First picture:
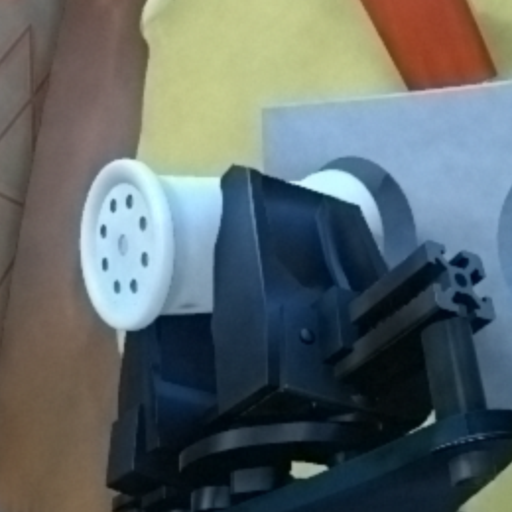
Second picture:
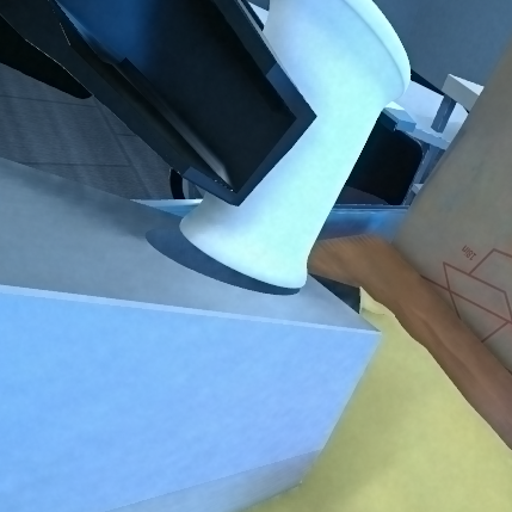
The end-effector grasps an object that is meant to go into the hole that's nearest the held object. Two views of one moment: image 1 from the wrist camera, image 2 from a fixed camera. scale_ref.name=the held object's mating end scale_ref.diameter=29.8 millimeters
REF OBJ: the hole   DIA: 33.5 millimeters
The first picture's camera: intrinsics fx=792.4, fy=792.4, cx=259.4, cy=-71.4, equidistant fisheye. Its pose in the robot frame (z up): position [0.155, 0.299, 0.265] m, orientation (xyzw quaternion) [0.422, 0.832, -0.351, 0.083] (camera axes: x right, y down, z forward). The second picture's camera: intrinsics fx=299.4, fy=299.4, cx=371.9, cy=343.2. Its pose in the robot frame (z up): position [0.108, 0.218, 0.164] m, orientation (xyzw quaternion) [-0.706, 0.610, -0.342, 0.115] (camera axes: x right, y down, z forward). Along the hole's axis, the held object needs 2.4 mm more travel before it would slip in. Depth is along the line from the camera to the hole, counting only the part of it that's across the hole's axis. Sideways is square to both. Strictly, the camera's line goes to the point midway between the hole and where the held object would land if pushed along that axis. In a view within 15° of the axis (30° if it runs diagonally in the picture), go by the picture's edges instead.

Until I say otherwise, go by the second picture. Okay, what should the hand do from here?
Swing the object's tail end 4.5° left and 3.1° away from the camera, pivoting on its leading end. Shift the object 2.9 mm left and 2.3 mm towards the camera. Then push it straight in.
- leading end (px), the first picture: (332, 240)
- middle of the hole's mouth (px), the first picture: (352, 236)
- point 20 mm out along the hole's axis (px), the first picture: (279, 248)
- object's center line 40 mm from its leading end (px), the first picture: (164, 245)
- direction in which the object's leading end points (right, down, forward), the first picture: [0.79, 0.21, 0.57]
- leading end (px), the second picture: (248, 255)
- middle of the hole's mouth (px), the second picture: (232, 261)
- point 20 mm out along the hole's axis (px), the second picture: (259, 176)
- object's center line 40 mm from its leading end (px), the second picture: (324, 80)
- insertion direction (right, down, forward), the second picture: [-0.44, 0.84, 0.31]
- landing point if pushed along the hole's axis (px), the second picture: (245, 264)
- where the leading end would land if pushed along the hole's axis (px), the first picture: (340, 239)
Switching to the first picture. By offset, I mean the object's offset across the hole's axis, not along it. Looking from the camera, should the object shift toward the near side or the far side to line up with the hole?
Near side
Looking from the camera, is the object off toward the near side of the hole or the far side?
Far side
